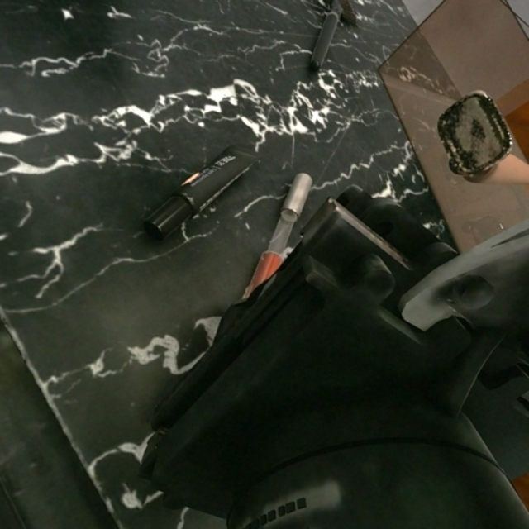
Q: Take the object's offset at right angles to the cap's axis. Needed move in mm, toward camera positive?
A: 2.5 mm
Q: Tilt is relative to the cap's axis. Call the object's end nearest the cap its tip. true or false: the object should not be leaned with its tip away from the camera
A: true
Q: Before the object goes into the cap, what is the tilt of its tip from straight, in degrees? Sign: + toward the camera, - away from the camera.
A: -3°
